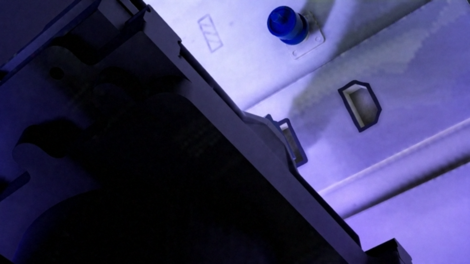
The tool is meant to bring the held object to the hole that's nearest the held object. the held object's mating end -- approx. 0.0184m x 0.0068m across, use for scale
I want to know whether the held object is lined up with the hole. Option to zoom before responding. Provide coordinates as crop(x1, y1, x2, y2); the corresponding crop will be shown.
crop(240, 90, 340, 190)
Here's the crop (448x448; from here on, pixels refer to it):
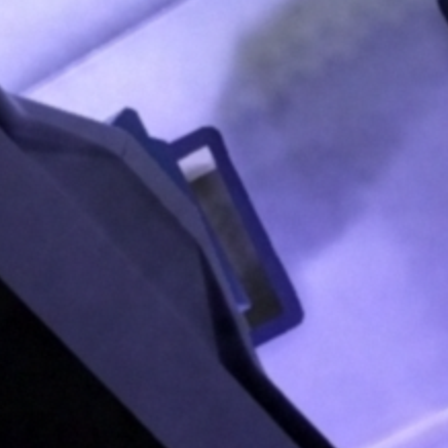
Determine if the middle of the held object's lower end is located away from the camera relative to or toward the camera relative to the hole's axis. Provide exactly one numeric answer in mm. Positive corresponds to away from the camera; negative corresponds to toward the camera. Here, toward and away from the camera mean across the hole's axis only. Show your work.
Leading end at (180, 239), hole at (214, 243)
Gap along the axis ≈ 13.0 mm
Pushed straight in, it lands at (229, 247)
Its miss has a component of 15.7 px toward the camera
Scale that way ≈ 9.27 px/mm
Offset = 15.7 / 9.27 = 1.7 mm
=> -1.7
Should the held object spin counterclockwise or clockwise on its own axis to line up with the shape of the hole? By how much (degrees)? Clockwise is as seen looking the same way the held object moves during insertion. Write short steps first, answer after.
Across its leading end, its midline runs from (137, 157) to (223, 322)
Matched to the hole, that would run from (141, 155) to (219, 325)
So it's rolled about 3° counterclockwise
=> Clockwise, 3°
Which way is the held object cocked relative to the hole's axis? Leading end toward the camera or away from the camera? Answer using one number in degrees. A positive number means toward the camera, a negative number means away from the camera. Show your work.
If it were straight, the held object would be seen about 23° from end-on
It's seen about 22° from end-on
Its tail end leans 23 - 22 = 1° toward the camera, so its leading end points away from the camera
=> -1
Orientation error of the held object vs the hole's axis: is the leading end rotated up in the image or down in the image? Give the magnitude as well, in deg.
0°
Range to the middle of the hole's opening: 24.6 cm
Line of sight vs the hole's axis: 22°
